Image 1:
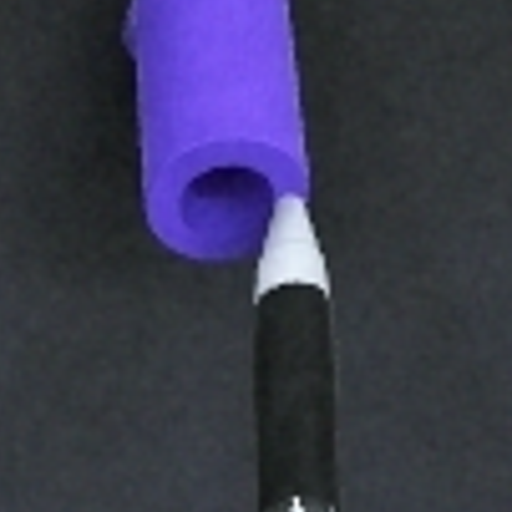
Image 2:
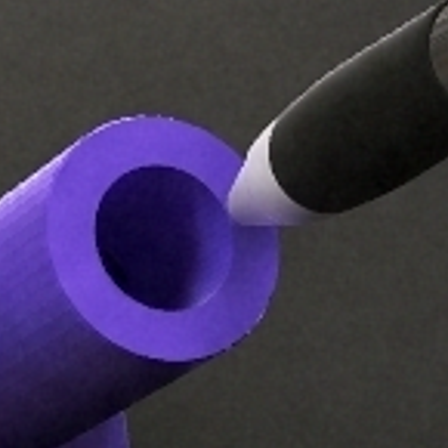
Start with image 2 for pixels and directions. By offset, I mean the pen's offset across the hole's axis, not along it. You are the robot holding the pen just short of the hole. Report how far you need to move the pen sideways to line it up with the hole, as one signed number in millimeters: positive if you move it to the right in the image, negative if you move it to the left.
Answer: -8.2 mm
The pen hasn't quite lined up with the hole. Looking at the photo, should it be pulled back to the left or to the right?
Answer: It should be pulled back to the left.
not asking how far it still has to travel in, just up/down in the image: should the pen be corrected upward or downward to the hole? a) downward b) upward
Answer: a
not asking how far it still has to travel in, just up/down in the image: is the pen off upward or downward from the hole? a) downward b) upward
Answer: b
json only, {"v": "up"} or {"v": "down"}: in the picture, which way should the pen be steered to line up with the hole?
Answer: {"v": "down"}
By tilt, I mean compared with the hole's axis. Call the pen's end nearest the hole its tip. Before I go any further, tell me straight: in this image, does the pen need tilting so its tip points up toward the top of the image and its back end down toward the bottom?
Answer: No
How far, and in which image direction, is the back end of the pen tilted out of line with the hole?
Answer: 3° to the left
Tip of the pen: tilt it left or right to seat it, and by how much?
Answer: Left by 3°
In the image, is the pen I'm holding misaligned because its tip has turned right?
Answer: Yes
